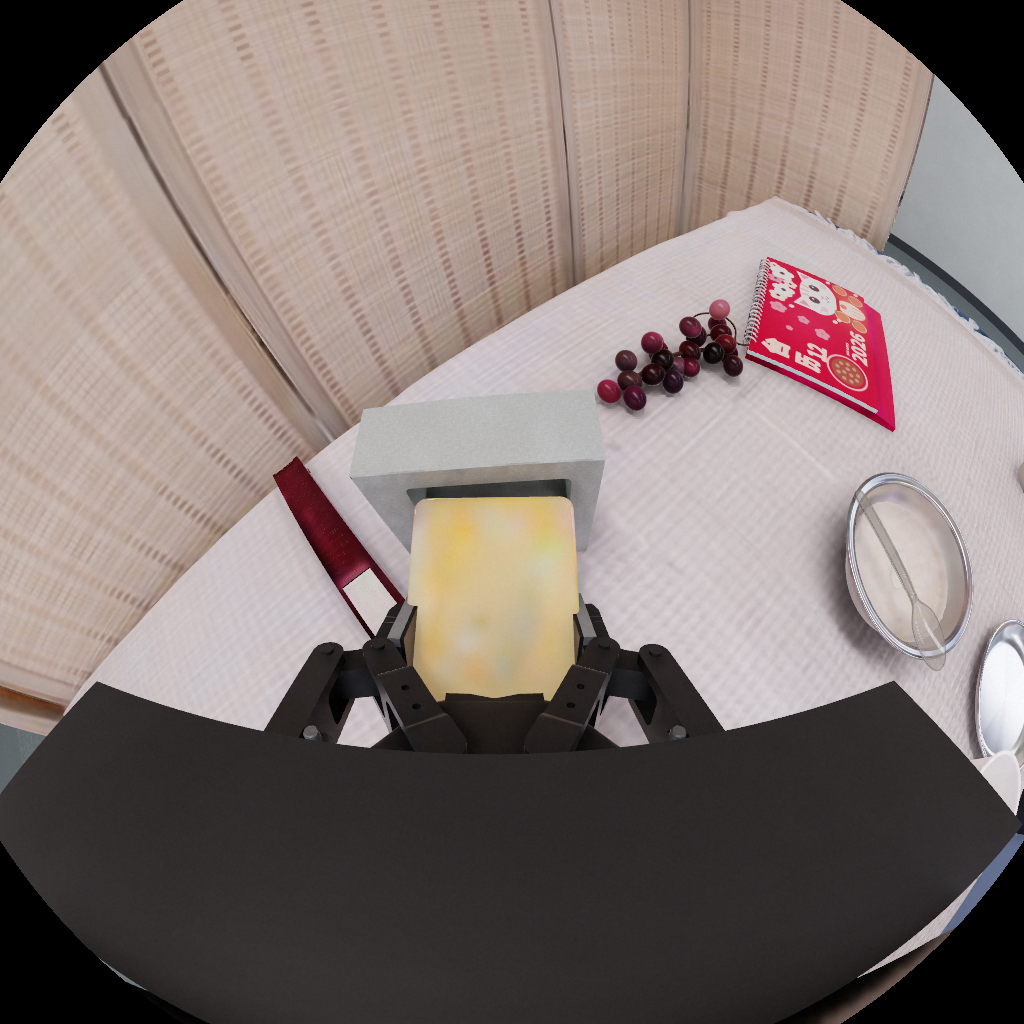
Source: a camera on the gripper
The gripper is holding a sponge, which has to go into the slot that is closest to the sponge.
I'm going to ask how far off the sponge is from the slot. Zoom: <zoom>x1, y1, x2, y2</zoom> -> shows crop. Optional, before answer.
<zoom>340, 370, 670, 700</zoom>
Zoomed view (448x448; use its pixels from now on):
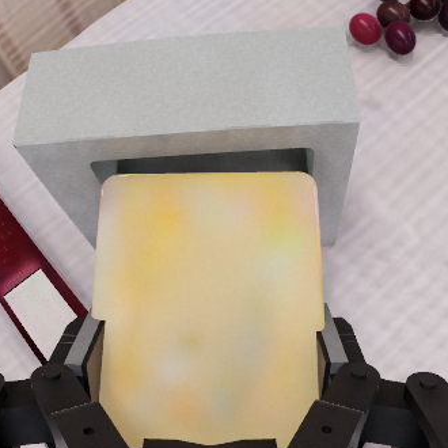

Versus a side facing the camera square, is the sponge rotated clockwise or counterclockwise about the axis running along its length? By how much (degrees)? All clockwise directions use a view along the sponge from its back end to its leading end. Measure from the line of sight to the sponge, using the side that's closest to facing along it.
counterclockwise, 4°

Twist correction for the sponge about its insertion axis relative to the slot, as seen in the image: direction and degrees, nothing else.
counterclockwise 3°

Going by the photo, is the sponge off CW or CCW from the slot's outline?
It's off 3° CW.

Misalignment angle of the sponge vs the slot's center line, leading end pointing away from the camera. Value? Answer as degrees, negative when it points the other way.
-4

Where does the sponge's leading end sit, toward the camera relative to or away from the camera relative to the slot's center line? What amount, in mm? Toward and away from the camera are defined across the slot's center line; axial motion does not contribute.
away, 0.6 mm

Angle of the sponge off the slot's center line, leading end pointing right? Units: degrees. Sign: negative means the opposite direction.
1

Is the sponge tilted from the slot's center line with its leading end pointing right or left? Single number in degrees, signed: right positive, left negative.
1

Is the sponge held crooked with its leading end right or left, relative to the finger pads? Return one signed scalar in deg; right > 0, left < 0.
0

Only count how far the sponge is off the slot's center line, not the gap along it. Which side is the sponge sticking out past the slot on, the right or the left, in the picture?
right

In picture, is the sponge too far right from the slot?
Yes

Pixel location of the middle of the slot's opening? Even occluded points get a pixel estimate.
(204, 178)

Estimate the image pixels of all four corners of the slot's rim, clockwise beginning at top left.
(87, 161), (314, 146), (310, 194), (113, 205)

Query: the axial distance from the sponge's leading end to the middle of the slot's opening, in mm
3.6 mm

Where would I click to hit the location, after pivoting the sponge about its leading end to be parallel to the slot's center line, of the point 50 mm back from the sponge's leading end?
(211, 324)

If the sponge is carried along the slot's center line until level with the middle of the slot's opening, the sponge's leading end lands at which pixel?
(210, 179)
